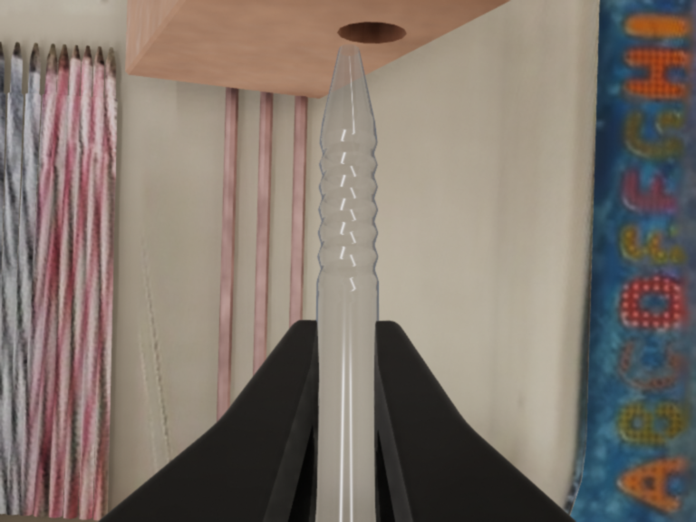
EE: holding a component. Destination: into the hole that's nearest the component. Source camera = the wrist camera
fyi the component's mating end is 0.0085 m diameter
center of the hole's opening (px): [371, 33]
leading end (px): [349, 50]
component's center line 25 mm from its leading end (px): [348, 181]
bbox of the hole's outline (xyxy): [337, 22, 406, 43]
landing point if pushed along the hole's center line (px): [349, 35]
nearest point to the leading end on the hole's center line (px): [371, 47]
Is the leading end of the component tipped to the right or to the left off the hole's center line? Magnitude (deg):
1° left
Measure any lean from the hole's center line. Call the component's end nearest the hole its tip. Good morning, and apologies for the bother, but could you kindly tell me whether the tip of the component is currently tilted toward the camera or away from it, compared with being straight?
Away
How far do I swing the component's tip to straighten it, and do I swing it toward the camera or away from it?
18°, toward the camera
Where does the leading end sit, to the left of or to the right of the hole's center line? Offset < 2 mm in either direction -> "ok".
left
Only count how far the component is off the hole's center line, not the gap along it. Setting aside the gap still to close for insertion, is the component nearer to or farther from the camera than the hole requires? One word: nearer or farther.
farther
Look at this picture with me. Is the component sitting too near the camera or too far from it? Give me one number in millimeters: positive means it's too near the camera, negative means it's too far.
-1.6 mm
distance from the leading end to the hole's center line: 4.2 mm
